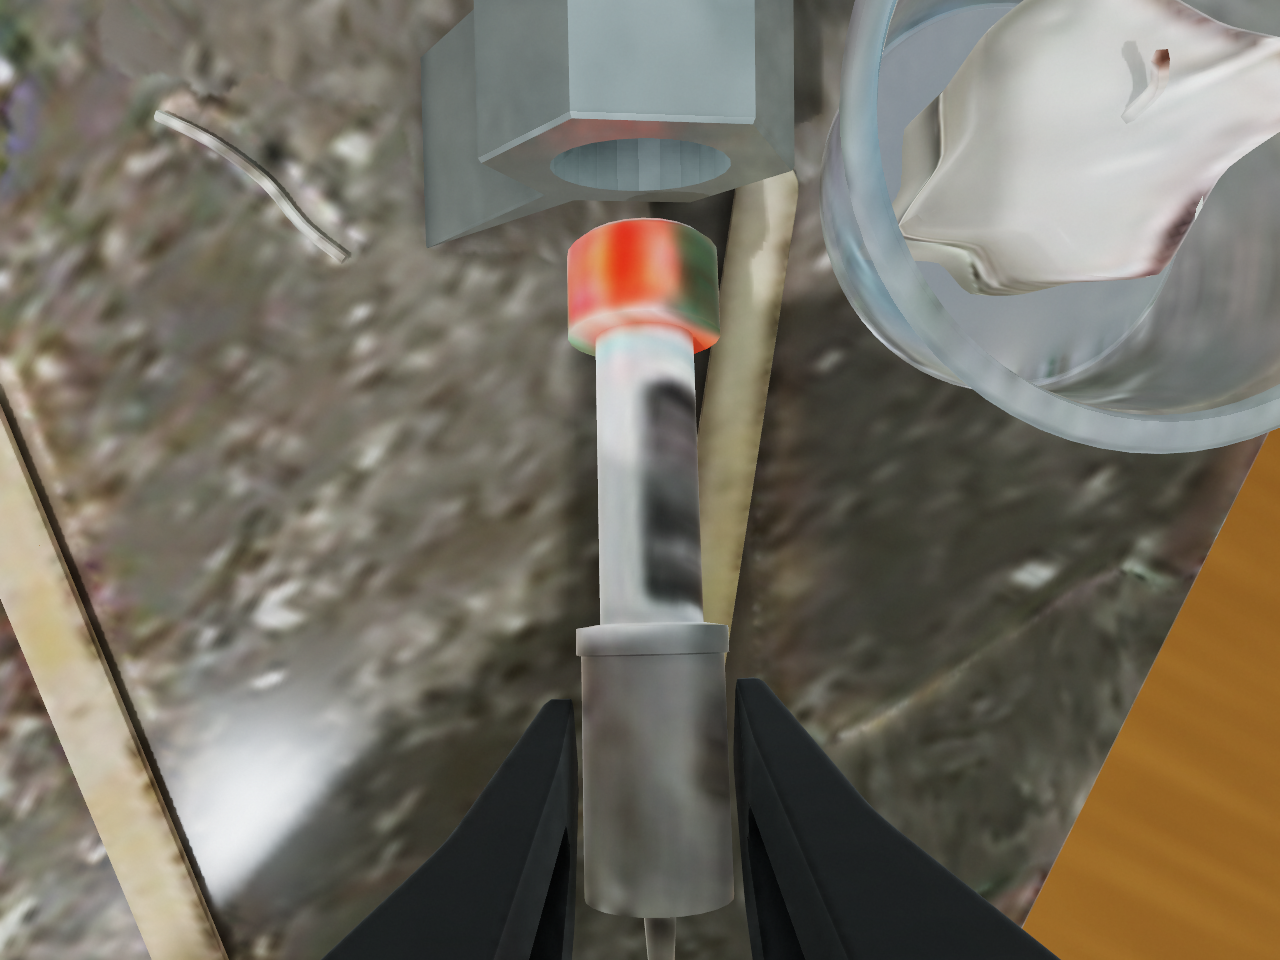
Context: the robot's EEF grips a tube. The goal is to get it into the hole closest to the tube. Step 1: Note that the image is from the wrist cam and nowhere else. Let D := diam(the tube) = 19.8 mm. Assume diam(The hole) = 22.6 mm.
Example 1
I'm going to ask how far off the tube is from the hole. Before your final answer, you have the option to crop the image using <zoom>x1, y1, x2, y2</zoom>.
<zoom>330, 0, 1070, 740</zoom>
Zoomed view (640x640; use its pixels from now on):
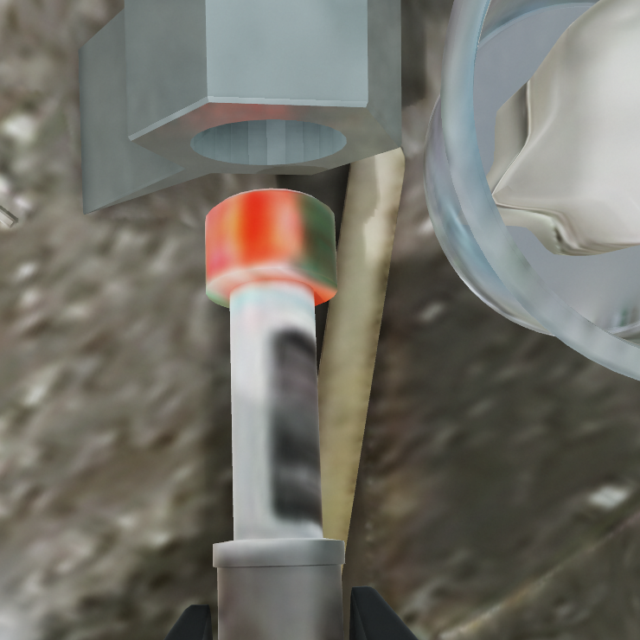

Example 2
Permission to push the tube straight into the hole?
No. Tilt the tube's rear end 14° to the far side, pivoting on its leading end. Shift the tube 6.2 mm to the near side. Then push it straight in.
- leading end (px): (269, 213)
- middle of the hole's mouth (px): (268, 144)
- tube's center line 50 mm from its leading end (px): (278, 541)
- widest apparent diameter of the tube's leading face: 129 px
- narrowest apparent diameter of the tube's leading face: 56 px
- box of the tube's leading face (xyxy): [204, 183, 334, 239]
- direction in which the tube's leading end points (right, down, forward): [-0.03, -0.98, 0.18]
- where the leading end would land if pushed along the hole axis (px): (268, 156)
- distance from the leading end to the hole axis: 6.2 mm
